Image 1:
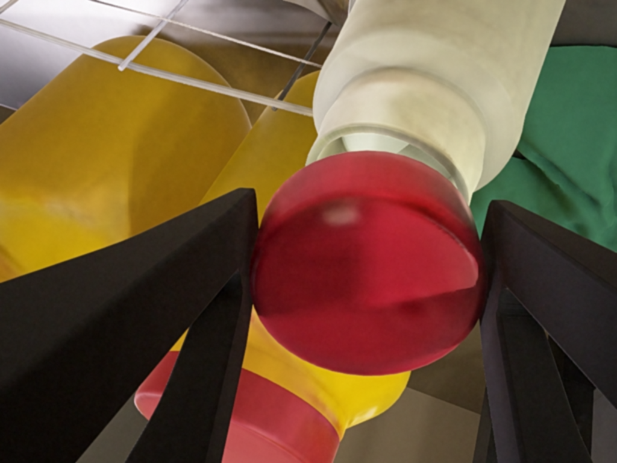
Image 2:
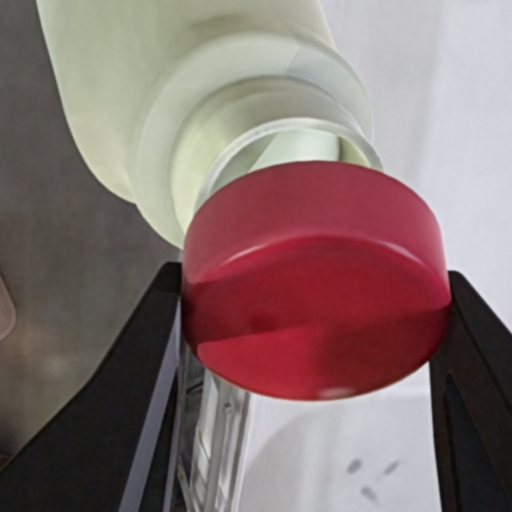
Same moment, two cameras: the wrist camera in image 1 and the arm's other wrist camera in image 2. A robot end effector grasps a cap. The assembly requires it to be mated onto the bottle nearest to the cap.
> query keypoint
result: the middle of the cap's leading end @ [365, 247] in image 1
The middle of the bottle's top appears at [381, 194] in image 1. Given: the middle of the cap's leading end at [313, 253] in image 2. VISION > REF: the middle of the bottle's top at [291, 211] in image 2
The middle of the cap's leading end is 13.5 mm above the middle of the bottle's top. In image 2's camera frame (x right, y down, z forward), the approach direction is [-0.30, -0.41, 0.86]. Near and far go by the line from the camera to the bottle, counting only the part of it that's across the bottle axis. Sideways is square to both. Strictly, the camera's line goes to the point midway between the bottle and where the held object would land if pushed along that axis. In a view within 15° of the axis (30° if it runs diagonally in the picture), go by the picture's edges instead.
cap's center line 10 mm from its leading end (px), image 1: [365, 283]
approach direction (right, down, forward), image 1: [0.36, -0.73, 0.58]
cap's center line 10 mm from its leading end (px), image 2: [315, 307]
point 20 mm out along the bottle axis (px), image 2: [333, 277]
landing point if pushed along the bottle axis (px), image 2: [286, 210]
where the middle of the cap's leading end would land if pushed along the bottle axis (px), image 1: [385, 195]

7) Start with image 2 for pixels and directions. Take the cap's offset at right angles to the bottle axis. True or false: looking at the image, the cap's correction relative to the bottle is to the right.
True

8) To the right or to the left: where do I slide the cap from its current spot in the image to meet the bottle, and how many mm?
To the right, 0.7 mm

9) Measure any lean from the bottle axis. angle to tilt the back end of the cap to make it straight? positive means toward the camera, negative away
+7°

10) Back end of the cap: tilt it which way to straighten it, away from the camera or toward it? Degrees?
Toward the camera, 7°

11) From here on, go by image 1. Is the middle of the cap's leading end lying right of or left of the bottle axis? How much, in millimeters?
right, 0.9 mm

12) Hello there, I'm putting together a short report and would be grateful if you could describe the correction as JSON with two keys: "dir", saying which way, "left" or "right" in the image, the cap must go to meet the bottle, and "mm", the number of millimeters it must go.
{"dir": "left", "mm": 0.9}
